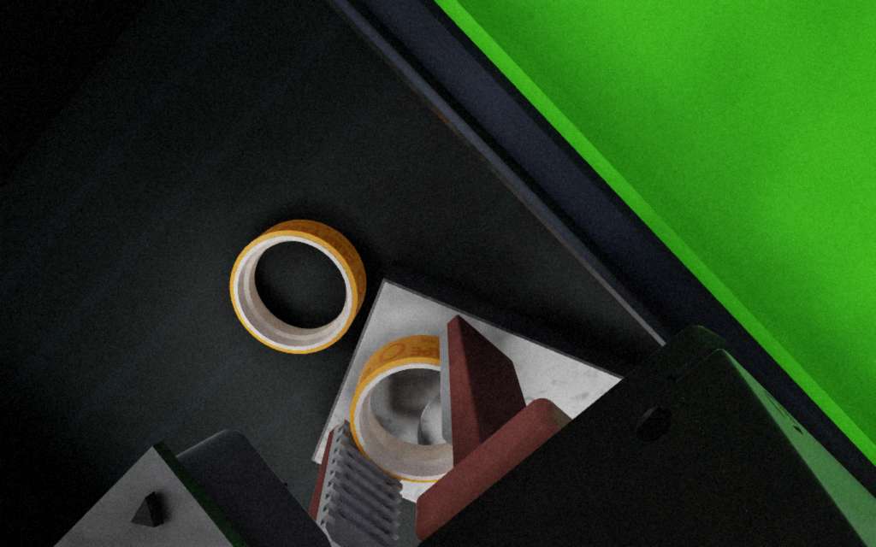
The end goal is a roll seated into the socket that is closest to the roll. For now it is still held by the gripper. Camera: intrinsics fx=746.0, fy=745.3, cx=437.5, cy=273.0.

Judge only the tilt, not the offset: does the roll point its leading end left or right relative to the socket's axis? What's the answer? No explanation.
Left
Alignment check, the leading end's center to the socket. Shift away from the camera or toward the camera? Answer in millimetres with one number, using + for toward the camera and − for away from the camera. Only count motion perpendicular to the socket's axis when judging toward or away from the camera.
-13
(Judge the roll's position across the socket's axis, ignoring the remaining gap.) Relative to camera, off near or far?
Near
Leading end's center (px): (424, 395)
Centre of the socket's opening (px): (483, 439)
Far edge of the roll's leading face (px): (416, 452)
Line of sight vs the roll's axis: 30 degrees
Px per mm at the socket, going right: 3.8
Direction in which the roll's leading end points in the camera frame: [0.05, -0.35, 0.94]
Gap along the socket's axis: 6 mm
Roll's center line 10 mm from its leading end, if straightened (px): (420, 414)
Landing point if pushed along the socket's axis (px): (427, 384)
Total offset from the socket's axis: 21 mm
